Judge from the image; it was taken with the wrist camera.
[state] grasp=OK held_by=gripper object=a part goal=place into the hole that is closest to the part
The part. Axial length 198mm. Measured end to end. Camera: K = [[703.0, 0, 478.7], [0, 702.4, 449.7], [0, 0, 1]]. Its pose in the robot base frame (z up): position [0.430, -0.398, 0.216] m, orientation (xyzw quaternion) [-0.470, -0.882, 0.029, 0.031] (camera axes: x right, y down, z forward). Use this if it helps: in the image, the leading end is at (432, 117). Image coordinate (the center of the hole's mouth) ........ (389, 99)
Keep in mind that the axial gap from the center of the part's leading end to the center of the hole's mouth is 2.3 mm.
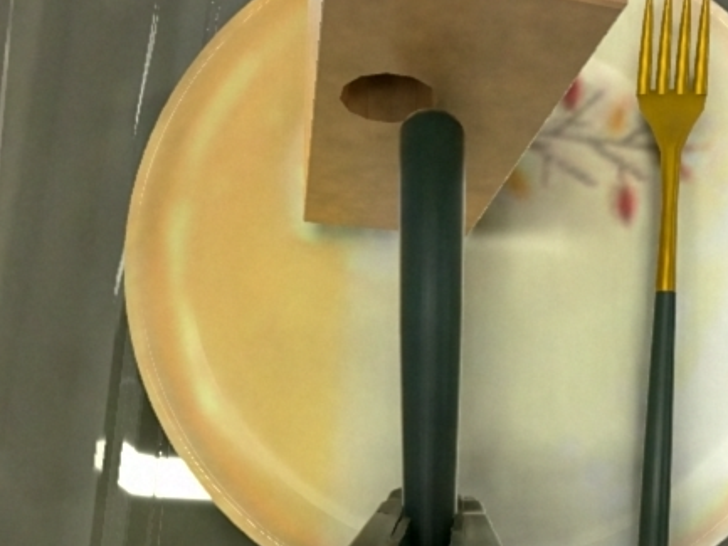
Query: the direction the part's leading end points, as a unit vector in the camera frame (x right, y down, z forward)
[0.00, -0.99, 0.14]

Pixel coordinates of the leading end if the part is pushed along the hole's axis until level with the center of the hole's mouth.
(432, 106)

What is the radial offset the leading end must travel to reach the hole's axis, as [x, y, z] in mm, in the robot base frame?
[4.8, -7.0, 2.3]

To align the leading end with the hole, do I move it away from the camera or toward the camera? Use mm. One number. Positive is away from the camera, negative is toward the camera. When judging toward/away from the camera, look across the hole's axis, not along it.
-1.7

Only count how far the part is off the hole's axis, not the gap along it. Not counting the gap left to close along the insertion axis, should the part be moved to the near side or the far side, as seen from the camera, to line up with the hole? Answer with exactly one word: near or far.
near

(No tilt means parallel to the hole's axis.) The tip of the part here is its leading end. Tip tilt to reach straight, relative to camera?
3° toward the camera.

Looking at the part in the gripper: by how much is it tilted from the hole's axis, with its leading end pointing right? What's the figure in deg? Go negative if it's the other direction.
1

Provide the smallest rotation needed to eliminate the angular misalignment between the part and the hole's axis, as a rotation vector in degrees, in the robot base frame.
[-2, 3, 1]

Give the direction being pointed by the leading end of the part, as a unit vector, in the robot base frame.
[-0.83, -0.55, -0.06]

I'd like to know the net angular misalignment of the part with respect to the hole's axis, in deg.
4
